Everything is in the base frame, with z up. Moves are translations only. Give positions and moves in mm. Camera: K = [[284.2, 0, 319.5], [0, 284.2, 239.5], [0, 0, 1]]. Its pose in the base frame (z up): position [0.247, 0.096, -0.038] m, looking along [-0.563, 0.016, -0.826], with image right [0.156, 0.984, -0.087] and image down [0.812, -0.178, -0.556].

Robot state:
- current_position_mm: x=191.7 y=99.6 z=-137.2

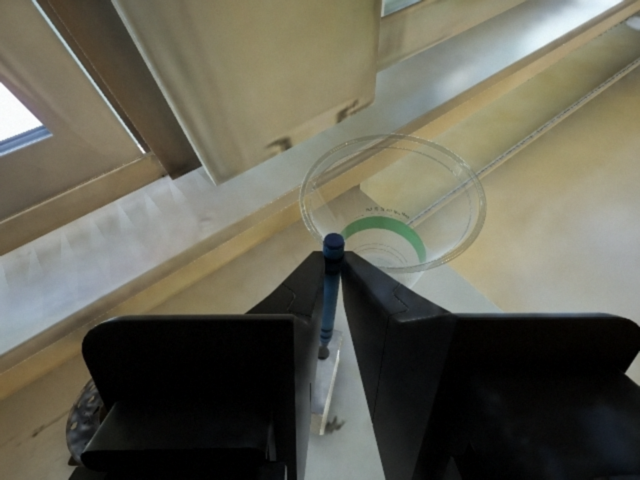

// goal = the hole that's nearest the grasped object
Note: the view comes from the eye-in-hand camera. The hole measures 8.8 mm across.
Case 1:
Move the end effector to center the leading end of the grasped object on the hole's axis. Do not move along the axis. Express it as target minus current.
x=0.5 y=-0.9 z=0.3

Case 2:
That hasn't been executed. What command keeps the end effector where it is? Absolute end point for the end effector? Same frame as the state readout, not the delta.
x=191.7 y=99.6 z=-137.2
